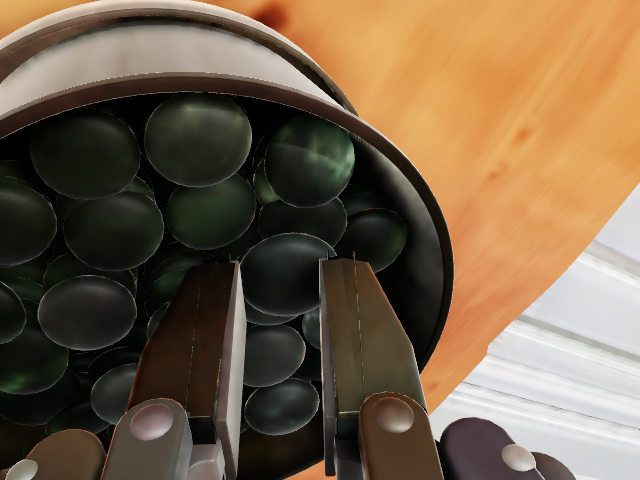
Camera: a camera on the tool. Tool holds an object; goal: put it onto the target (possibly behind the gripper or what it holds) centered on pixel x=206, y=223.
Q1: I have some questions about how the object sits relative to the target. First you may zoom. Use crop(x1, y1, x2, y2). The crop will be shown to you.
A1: crop(120, 70, 440, 390)
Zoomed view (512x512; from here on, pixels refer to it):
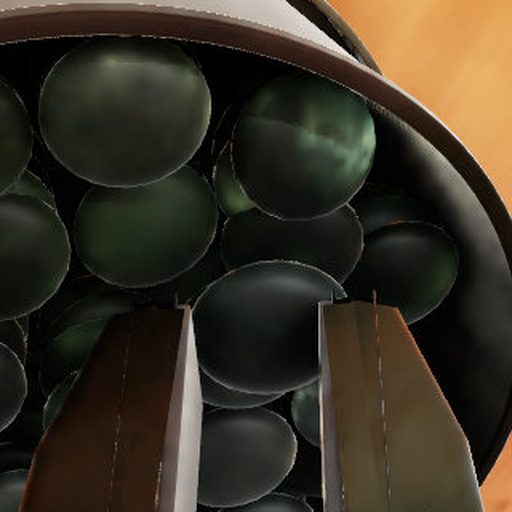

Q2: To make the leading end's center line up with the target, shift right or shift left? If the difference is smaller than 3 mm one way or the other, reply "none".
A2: left

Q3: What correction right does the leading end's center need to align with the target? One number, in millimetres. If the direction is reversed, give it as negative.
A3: -14

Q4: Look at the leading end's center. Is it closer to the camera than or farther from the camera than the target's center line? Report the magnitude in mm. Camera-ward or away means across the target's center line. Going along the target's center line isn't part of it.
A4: 2 mm farther

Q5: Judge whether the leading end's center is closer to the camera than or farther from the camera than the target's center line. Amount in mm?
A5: 2 mm farther

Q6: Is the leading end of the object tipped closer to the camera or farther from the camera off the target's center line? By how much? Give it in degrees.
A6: 0°

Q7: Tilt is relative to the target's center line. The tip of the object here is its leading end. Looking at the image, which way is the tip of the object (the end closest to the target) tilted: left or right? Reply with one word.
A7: right
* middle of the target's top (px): (139, 245)
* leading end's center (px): (269, 319)
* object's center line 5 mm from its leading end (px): (274, 345)
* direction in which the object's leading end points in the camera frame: [-0.15, -0.62, 0.77]
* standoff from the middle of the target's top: 20 mm
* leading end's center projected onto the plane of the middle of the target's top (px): (239, 232)
